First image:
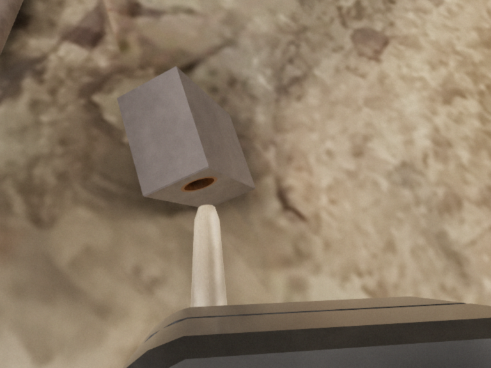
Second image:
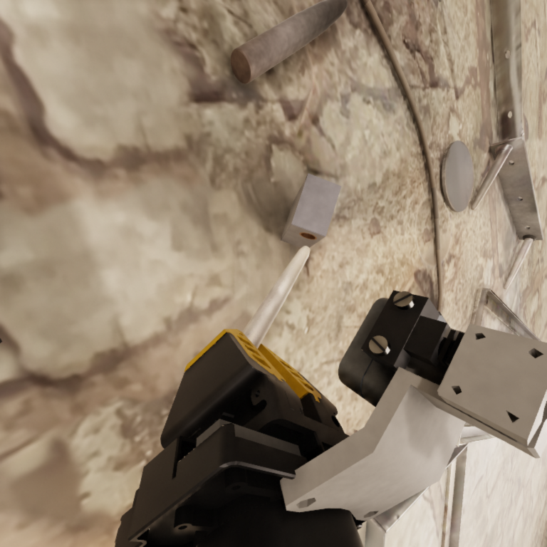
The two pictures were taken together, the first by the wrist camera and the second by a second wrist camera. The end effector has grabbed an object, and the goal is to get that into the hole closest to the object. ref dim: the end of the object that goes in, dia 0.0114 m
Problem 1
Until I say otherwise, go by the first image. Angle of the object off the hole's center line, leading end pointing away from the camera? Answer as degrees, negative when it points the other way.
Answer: 0

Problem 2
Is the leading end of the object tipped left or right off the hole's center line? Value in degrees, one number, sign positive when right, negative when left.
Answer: 16

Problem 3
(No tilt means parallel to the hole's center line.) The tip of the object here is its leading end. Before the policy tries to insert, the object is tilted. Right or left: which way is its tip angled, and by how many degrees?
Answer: Right, 16 degrees

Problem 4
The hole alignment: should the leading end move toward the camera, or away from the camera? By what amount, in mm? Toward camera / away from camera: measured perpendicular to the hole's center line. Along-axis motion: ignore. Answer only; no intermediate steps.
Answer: 3.6 mm away

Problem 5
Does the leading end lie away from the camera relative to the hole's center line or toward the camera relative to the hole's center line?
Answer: toward
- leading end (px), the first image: (206, 206)
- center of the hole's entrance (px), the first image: (199, 184)
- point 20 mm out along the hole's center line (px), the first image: (214, 232)
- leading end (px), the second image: (307, 247)
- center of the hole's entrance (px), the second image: (308, 236)
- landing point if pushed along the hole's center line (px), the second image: (310, 235)
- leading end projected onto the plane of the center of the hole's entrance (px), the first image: (199, 181)

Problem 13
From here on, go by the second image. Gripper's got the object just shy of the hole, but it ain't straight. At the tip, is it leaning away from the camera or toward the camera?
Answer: Away

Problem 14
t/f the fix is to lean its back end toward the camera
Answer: false
